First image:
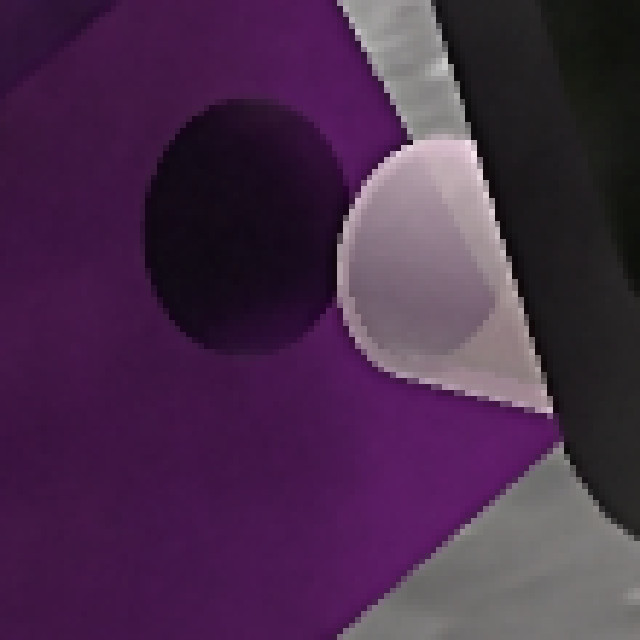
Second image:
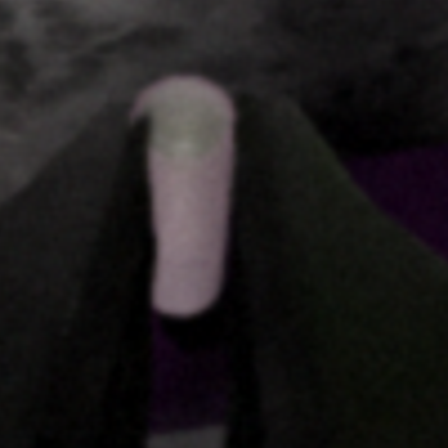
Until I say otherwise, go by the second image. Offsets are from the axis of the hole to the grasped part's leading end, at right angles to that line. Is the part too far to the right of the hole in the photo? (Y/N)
N
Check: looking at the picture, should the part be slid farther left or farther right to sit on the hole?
Farther right
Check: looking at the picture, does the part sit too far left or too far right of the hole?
Too far left
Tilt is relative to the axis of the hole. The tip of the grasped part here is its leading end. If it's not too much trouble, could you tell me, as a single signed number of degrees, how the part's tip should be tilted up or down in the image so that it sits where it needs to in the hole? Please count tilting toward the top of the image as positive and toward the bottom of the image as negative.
+7°
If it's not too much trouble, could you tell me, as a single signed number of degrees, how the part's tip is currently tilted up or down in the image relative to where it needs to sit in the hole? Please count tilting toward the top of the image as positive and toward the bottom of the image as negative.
-7°
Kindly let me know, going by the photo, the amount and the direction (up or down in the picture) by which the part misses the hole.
Up, 2.3 mm
